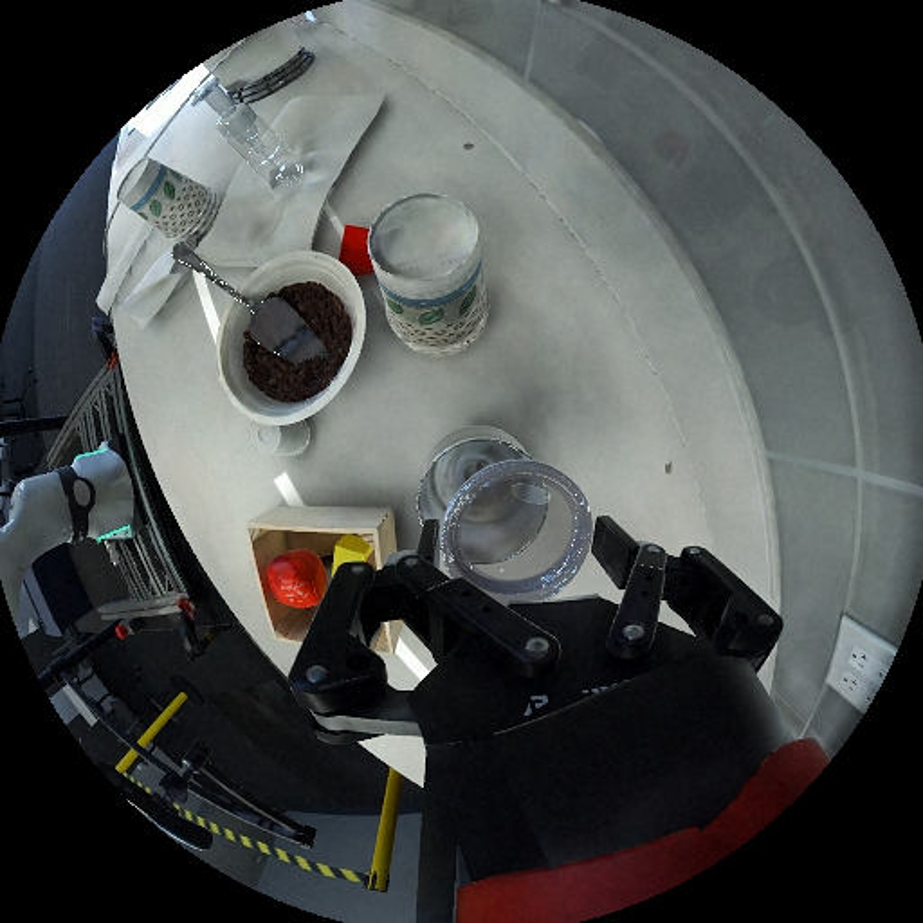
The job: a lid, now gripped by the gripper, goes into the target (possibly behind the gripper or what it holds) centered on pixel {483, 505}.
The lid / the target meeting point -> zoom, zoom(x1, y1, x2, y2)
zoom(420, 370, 680, 630)
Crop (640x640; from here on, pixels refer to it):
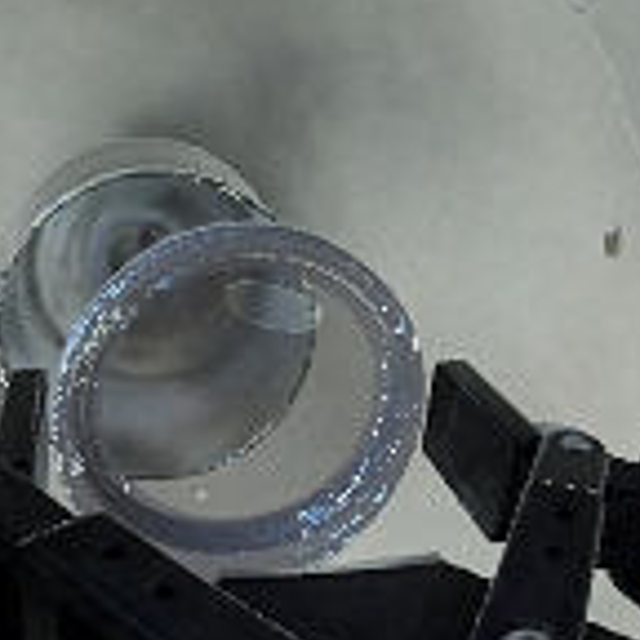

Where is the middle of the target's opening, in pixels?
(156, 334)

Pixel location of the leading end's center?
(233, 387)

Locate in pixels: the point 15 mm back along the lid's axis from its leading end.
(246, 419)

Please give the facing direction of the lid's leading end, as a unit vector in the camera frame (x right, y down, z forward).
[-0.02, -0.25, 0.97]

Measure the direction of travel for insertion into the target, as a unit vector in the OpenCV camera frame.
[0.01, -0.14, 0.99]

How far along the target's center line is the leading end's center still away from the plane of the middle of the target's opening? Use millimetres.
Unclear at this size: probably 22 to 42 mm. A closer look would settle it.

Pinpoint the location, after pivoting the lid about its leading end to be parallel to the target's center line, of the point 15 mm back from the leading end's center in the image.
(245, 412)

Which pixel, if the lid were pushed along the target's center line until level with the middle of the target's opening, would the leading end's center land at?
(218, 353)

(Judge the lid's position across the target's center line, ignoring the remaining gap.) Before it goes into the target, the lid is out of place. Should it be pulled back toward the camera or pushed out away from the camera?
Pulled back

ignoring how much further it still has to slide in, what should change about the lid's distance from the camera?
make it closer

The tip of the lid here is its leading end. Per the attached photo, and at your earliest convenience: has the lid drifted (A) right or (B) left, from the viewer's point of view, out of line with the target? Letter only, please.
A
